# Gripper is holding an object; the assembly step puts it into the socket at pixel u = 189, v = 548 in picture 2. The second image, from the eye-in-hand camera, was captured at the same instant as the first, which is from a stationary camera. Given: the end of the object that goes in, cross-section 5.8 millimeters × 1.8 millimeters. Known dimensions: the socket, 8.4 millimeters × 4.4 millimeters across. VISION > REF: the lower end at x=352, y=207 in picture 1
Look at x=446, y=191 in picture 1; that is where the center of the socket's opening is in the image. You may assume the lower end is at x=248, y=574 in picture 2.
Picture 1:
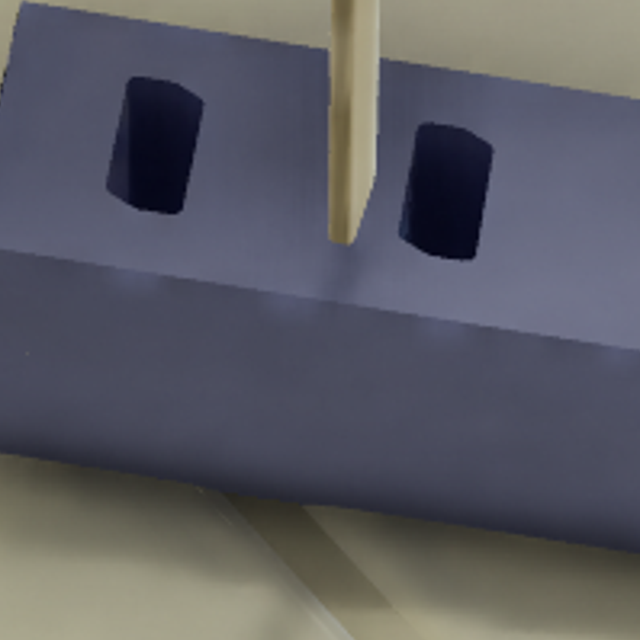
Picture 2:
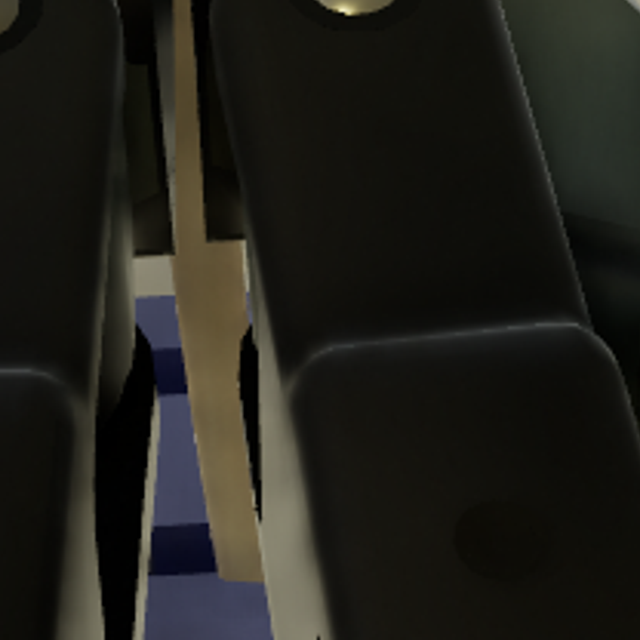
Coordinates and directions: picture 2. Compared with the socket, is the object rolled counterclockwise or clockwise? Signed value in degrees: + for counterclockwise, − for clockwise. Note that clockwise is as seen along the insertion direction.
-7
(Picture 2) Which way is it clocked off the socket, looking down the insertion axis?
Clockwise
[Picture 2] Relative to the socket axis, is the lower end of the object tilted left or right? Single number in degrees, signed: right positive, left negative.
1
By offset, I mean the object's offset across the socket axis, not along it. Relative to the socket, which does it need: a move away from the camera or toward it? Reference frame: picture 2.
away
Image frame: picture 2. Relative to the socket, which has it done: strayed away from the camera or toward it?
toward
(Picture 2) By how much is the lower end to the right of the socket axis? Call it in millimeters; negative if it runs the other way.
5.1
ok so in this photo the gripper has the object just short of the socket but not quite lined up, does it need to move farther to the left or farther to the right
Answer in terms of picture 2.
farther to the left
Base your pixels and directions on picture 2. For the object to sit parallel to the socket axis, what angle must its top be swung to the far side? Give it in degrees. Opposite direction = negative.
1
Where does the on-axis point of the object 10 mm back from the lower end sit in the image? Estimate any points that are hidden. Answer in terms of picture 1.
x=357, y=112
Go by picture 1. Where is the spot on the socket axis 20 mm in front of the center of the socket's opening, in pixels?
x=467, y=5
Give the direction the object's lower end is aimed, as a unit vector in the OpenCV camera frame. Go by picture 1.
[-0.08, 0.47, 0.88]
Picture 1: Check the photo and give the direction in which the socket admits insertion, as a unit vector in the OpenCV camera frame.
[-0.08, 0.45, 0.89]
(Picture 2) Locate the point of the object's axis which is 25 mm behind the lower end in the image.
x=239, y=464
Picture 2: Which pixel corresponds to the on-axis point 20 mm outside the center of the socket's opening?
x=183, y=459
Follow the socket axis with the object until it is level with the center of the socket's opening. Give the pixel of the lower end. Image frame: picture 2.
x=249, y=599
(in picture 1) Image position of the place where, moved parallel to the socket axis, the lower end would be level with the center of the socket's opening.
x=348, y=258
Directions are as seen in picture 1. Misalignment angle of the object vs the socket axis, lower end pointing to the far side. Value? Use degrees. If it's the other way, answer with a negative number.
-1
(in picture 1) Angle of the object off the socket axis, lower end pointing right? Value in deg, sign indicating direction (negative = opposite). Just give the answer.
1
